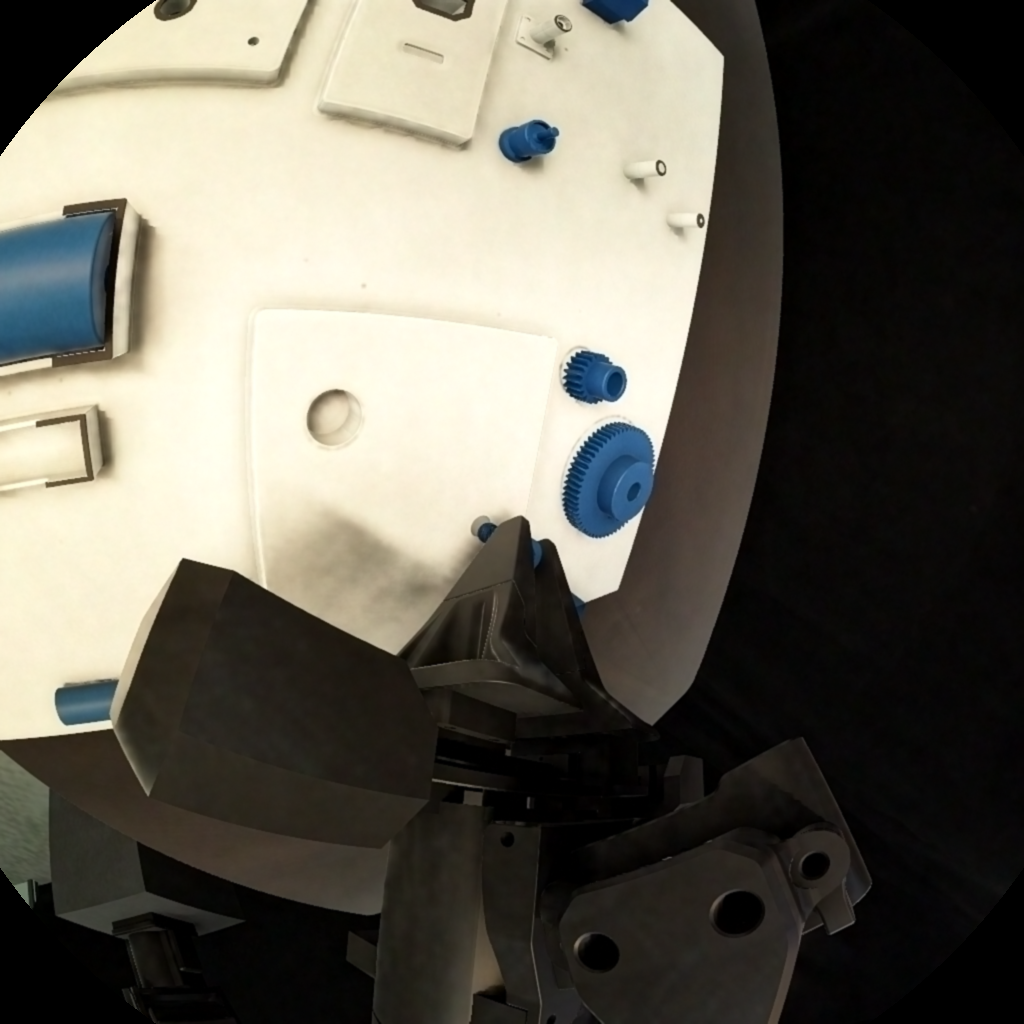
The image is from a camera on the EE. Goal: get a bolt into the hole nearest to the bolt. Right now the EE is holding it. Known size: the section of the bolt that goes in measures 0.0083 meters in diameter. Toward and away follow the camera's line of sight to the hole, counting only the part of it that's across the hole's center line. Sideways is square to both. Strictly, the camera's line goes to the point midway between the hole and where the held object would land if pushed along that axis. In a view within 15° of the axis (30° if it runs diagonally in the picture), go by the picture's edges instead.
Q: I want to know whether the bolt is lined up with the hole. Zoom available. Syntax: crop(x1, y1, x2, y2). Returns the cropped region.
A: crop(440, 480, 540, 580)
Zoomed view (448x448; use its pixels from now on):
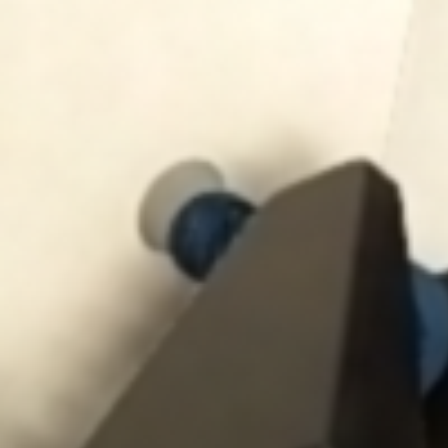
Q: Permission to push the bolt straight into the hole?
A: No. Tilt the bolt's tail end 4.0° down in the image and 9.9° away from the camera, pivoting on its leading end. Shift the bolt 3.3 mm towards the camera. Then guide it straight in.
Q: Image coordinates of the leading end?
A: x=209, y=233
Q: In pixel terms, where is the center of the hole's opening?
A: x=183, y=207
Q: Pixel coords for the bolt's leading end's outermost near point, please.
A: x=178, y=209
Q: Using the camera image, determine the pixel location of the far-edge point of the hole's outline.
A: x=212, y=230
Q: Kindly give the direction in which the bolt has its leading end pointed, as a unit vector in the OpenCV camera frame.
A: [-0.54, -0.27, 0.80]
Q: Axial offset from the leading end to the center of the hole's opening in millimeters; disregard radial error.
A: 1.1 mm
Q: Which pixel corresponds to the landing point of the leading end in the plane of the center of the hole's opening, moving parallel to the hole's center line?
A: x=202, y=227
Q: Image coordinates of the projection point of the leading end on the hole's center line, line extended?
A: x=190, y=213
